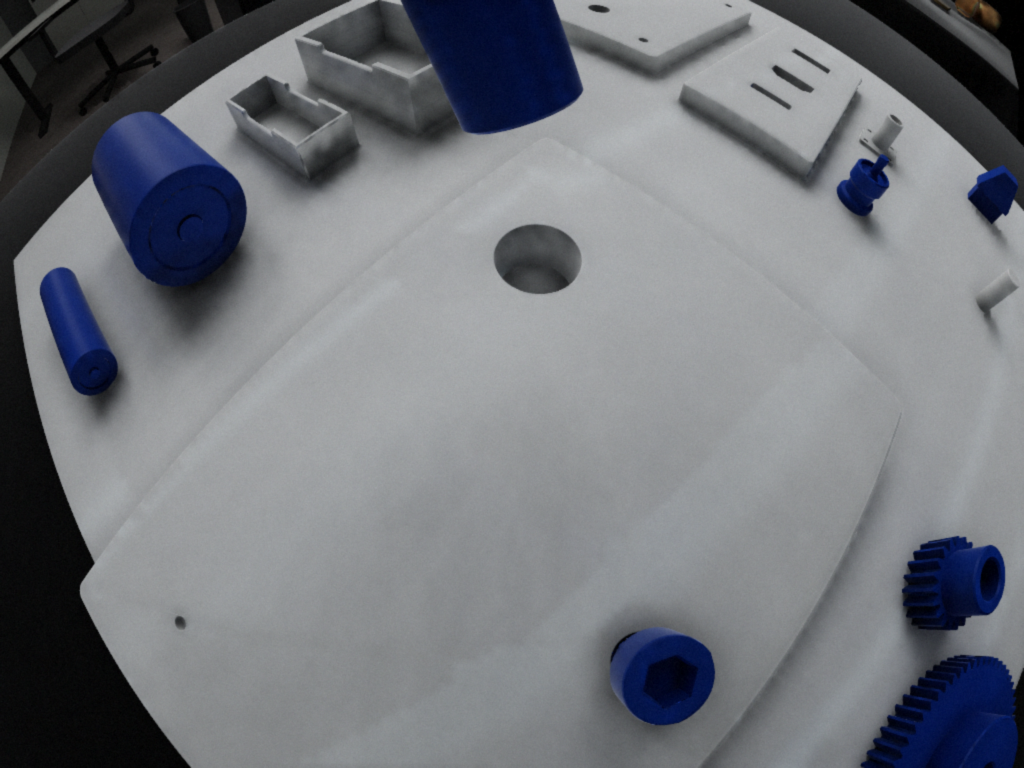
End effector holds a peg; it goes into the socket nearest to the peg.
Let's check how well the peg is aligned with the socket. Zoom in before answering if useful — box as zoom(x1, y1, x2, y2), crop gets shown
zoom(190, 0, 720, 530)
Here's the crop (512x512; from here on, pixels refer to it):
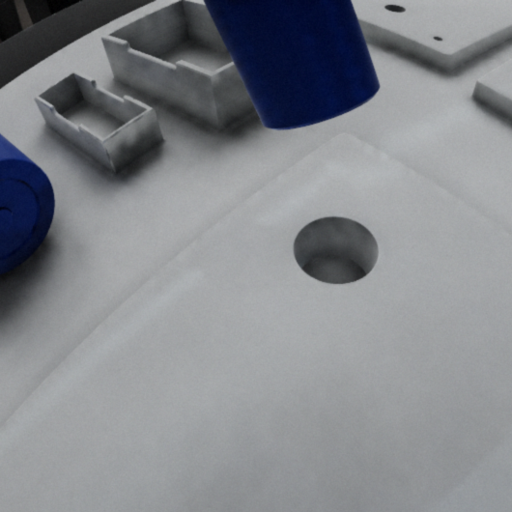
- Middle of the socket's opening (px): (336, 248)
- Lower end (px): (321, 104)
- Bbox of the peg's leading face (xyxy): [263, 82, 381, 131]
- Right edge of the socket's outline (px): (378, 251)
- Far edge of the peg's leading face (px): (329, 87)
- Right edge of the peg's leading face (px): (381, 88)
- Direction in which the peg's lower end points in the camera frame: [0.34, 0.61, 0.72]
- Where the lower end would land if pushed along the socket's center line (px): (316, 263)
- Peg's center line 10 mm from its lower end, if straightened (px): (323, 38)

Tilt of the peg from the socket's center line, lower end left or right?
Right

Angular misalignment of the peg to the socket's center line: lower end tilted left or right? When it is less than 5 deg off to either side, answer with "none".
Right

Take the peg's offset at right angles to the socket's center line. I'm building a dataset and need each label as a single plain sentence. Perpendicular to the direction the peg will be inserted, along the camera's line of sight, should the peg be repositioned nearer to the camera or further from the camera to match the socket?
It should be repositioned further from the camera.

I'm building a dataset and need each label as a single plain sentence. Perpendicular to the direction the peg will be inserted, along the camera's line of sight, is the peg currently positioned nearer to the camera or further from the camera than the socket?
It is positioned nearer to the camera.

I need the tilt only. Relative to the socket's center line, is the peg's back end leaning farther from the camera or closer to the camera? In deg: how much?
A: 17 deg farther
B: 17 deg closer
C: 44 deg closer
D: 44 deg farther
A

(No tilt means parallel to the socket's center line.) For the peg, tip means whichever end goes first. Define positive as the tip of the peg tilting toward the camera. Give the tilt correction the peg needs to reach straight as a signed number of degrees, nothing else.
-17
